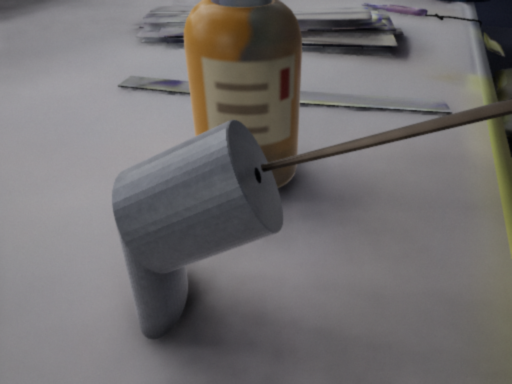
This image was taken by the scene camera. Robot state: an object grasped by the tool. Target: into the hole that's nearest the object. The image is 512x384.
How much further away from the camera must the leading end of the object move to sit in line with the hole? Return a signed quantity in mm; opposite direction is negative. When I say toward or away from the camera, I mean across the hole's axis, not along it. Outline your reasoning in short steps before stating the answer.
Leading end at (262, 168), hole at (257, 175)
Gap along the axis ≈ 2.1 mm
Pushed straight in, it lands at (257, 170)
Its miss has a component of 1.5 px away from the camera
Scale that way ≈ 0.74 px/mm
Offset = 1.5 / 0.74 = 2.0 mm
=> -2.0
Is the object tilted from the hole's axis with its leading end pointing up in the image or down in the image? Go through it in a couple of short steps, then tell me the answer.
Leading end at (262, 168)
50 mm back along its center line: (403, 133)
If it were straight, that would be at (396, 112)
The difference has a component of 21.3 px down in the image
At about 3.05 px/mm, that's 21.3 / 3.05 = 7.0 mm
Its tail end leans asin(7.0 / 50) = 8° that way, so its leading end points up in the image
=> Up
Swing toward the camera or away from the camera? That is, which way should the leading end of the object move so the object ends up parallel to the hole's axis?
Toward
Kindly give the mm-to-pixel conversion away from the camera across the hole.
0.8
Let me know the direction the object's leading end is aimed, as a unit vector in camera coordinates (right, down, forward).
[-0.91, 0.21, 0.37]
